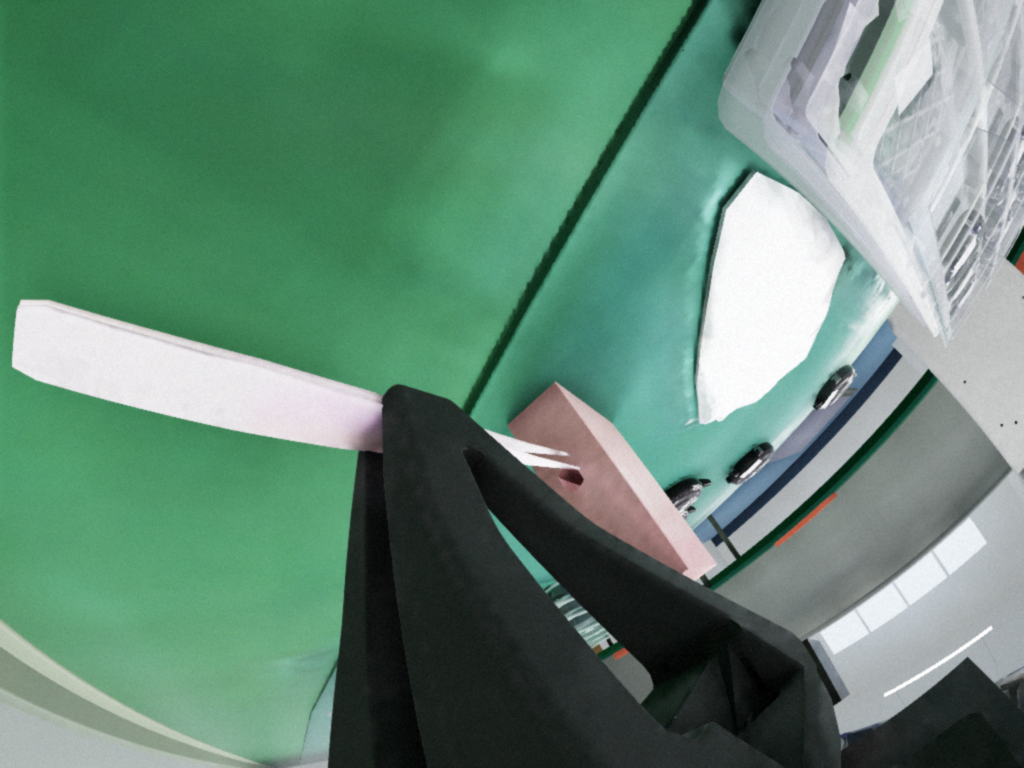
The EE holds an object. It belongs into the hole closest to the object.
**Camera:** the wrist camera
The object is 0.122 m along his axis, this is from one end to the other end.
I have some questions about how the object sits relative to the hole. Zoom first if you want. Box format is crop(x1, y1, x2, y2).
crop(500, 390, 610, 500)
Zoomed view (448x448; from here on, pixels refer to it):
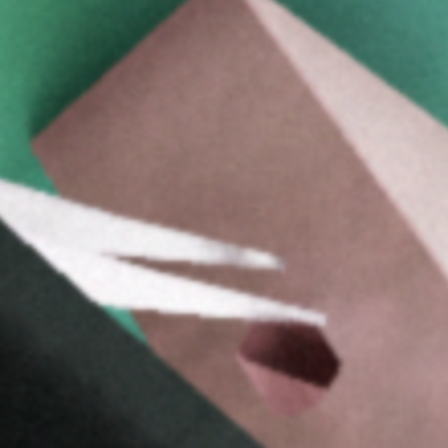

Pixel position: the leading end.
(300, 291)

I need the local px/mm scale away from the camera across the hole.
12.9

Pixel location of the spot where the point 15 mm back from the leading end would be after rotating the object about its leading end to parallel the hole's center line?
(193, 242)

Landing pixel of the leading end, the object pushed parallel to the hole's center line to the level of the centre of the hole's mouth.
(307, 294)

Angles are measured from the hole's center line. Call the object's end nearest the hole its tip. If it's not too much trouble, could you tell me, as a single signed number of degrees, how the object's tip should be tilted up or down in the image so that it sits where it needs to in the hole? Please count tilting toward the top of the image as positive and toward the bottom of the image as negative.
-7°

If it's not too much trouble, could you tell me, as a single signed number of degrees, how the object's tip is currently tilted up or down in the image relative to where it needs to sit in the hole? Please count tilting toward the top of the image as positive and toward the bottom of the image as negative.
+7°
